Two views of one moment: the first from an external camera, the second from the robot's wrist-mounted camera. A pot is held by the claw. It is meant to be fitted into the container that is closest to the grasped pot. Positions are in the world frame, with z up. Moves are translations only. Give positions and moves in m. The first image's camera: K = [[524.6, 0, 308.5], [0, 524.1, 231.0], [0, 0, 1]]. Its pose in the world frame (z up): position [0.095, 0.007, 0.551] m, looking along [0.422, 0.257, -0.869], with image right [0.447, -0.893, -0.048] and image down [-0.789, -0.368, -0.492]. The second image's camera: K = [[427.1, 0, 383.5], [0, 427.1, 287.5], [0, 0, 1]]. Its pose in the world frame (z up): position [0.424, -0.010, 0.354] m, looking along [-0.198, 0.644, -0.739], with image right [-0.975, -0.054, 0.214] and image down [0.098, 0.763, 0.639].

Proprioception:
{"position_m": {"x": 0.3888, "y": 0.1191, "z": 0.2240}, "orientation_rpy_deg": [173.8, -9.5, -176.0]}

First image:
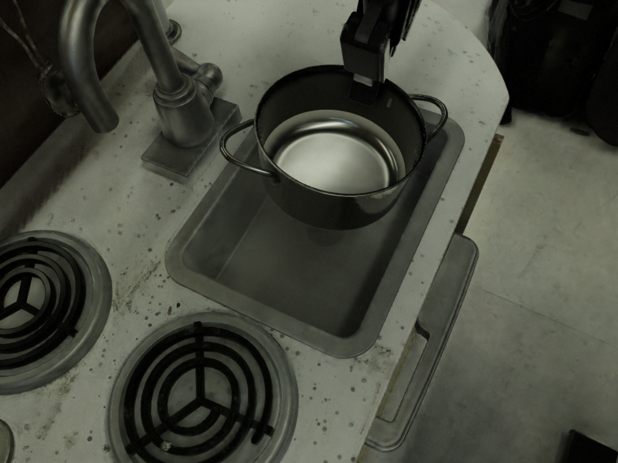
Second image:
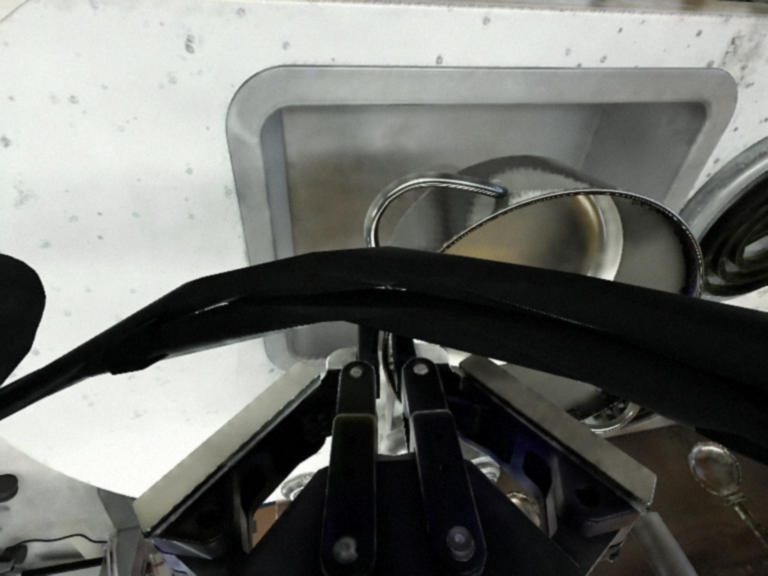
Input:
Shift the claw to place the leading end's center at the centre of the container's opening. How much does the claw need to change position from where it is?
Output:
{"x": -0.0039, "y": 0.0073, "z": -0.0239}
